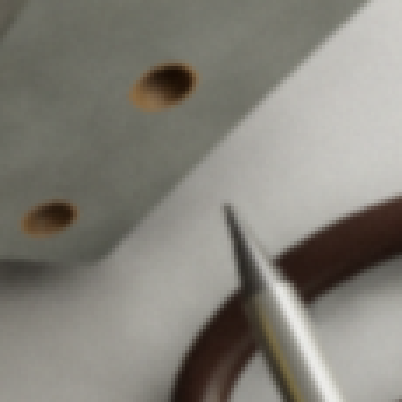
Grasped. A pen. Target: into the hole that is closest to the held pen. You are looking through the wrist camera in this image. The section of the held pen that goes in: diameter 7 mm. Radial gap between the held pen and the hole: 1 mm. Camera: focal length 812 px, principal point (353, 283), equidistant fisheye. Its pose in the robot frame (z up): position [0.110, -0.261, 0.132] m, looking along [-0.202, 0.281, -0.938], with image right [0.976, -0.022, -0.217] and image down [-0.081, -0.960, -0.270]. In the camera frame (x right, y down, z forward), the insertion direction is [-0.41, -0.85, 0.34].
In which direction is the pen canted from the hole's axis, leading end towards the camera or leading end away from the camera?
towards
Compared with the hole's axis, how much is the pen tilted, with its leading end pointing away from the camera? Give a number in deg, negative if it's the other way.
-4
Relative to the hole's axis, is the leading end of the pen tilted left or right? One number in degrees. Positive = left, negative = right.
1
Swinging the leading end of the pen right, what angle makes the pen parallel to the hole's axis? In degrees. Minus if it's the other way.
1
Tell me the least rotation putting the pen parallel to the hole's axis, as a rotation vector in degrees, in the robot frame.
[-4, -2, 0]
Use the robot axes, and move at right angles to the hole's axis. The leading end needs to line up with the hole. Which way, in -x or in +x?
-x
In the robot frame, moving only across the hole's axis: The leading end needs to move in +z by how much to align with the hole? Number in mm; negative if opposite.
0.4
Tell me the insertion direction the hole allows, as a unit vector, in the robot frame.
[-0.40, 0.92, 0.00]
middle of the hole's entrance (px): (164, 87)
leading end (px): (226, 202)
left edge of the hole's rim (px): (135, 99)
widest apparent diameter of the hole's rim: 62 px
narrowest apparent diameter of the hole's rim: 38 px
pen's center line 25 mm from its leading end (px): (304, 375)
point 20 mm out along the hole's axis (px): (209, 199)
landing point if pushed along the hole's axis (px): (176, 82)
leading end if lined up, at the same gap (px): (213, 207)
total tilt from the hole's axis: 5°
